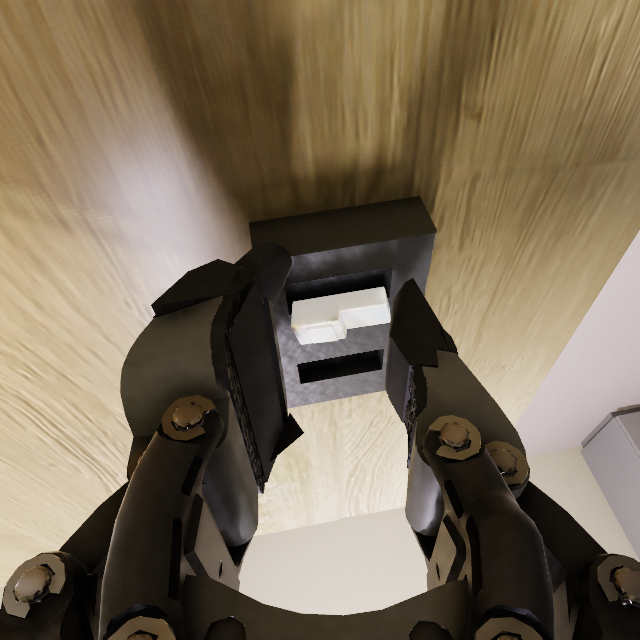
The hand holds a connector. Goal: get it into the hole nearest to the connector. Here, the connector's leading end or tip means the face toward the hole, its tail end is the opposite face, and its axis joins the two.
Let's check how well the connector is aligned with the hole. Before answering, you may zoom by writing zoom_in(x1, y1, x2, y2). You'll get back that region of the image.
zoom_in(260, 220, 490, 450)
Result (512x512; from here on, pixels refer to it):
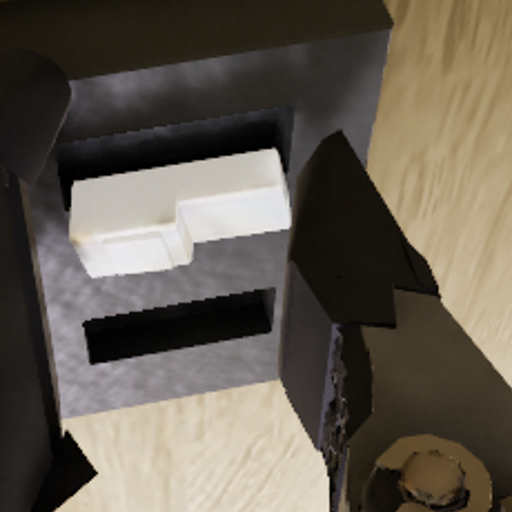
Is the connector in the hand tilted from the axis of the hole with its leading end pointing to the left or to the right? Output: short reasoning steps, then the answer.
Leading end at (180,185)
10 mm back along its center line: (181,250)
If it were straight, that would be at (197,248)
The difference has a component of 15.9 px to the left
At about 8.38 px/mm, that's 15.9 / 8.38 = 1.9 mm
Its tail end leans asin(1.9 / 10) = 11° that way, so its leading end points to the right
Answer: right
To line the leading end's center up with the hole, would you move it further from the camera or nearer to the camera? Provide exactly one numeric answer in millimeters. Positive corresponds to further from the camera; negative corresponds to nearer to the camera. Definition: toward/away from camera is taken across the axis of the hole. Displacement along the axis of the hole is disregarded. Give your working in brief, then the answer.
Leading end at (180,185), hole at (176,160)
Gap along the axis ≈ 3.7 mm
Pushed straight in, it lands at (174,163)
Its miss has a component of 3.0 px further from the camera
Scale that way ≈ 5.1 px/mm
Offset = 3.0 / 5.1 = 0.6 mm
Answer: -0.6
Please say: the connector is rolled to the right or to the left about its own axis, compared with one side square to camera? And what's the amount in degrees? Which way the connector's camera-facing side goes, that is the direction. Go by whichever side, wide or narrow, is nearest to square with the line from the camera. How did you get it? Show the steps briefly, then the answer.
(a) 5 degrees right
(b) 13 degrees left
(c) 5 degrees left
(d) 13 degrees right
Across its leading end, its midline runs from (82,201) to (282,169)
Square to the camera, that would run from (78,187) to (283,183)
So it's rolled about 13° to the left
Answer: b
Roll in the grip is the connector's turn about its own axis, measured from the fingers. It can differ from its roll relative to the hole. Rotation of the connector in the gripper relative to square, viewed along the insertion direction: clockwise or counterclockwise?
Counterclockwise
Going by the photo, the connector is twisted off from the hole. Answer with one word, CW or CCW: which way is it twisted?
CCW
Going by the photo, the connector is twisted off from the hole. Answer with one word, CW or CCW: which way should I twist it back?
CW
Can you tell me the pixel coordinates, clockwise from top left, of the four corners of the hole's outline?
(53,144), (295,104), (288,174), (64,212)
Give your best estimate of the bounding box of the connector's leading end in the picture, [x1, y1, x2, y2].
[71, 145, 288, 222]
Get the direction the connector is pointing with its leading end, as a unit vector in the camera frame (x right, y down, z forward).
[0.01, -0.79, 0.61]
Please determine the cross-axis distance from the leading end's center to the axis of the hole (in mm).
0.7
